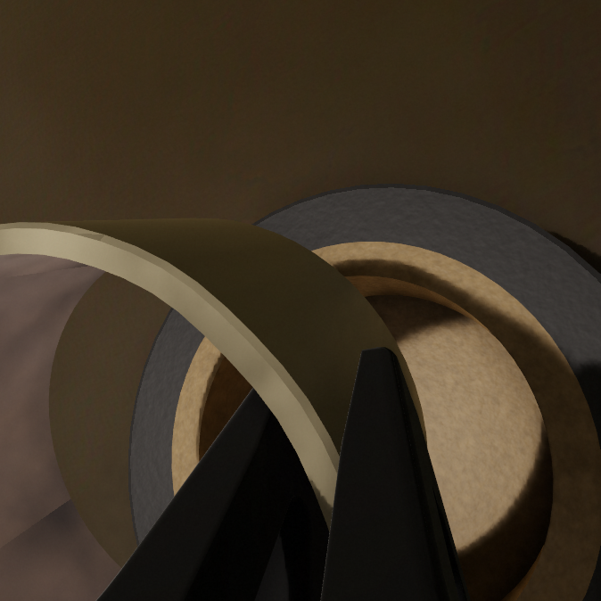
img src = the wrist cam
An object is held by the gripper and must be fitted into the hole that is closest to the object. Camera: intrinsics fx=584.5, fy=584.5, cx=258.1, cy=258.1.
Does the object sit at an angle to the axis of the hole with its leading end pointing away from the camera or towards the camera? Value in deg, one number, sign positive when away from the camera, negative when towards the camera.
+5
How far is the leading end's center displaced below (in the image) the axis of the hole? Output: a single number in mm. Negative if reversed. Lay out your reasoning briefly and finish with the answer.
Leading end at (206, 432), hole at (350, 452)
Gap along the axis ≈ 41.1 mm
Pushed straight in, it lands at (294, 431)
Its miss has a component of 24.5 px up in the image
Scale that way ≈ 4.21 px/mm
Offset = 24.5 / 4.21 = 5.8 mm
Answer: -5.8
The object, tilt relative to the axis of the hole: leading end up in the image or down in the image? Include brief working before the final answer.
Leading end at (206, 432)
30 mm back along its center line: (117, 503)
If it were straight, that would be at (99, 434)
The difference has a component of 70.5 px down in the image
At about 7.01 px/mm, that's 70.5 / 7.01 = 10.1 mm
Its back end leans asin(10.1 / 30) = 20° that way, so its leading end points up in the image
Answer: up
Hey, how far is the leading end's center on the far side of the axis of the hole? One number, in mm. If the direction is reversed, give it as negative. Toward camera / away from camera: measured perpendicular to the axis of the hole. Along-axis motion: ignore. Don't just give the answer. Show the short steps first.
Leading end at (206, 432), hole at (350, 452)
Gap along the axis ≈ 41.1 mm
Pushed straight in, it lands at (294, 431)
Its miss has a component of 54.4 px away from the camera
Scale that way ≈ 3.72 px/mm
Offset = 54.4 / 3.72 = 14.6 mm
Answer: +14.6
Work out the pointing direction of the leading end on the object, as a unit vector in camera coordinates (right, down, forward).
[0.36, -0.08, 0.93]
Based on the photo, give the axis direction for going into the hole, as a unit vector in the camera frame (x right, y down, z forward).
[0.47, 0.24, 0.85]
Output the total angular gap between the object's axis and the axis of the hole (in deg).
20 degrees
